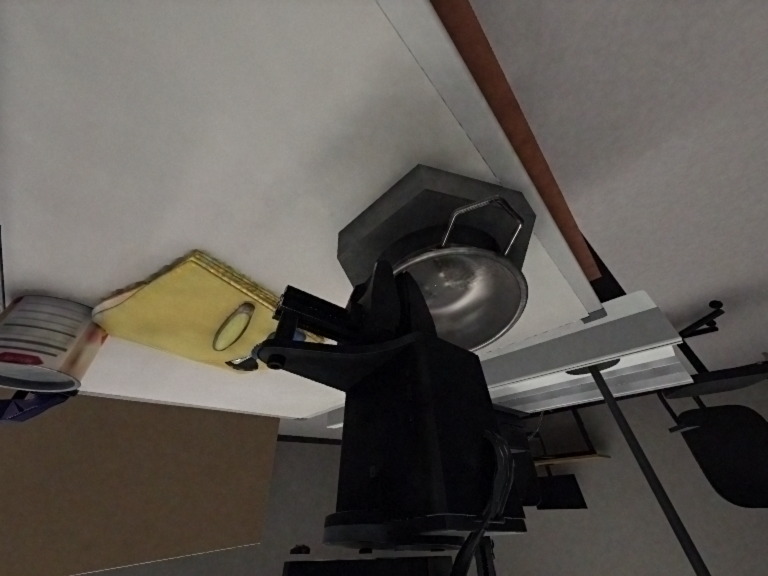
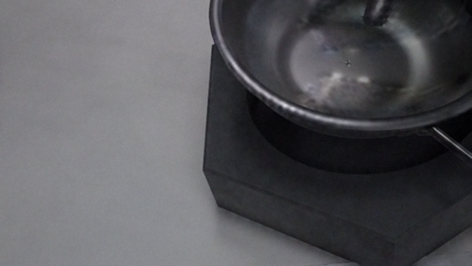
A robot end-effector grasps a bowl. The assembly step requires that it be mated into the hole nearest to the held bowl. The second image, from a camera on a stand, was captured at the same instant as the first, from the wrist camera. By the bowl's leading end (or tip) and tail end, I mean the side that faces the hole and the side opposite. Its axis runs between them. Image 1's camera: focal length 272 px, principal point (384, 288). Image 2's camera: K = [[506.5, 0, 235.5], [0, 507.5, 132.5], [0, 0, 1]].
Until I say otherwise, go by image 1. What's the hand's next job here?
Swing the bowl's tail end 3° to the left and 10° further from the camera, pivoting on its leading end. Shift the bowl 5 mm nearer to the camera. Then slide it straight in.
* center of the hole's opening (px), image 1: (435, 274)
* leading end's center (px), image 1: (435, 284)
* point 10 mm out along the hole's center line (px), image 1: (438, 285)
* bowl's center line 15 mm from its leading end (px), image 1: (440, 299)
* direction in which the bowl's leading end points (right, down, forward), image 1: [-0.05, -0.67, 0.74]
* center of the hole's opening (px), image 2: (360, 78)
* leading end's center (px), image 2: (348, 64)
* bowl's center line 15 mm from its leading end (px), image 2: (353, 35)
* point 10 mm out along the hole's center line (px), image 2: (359, 58)
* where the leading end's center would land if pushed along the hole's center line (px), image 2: (348, 73)
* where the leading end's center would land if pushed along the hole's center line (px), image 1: (434, 278)
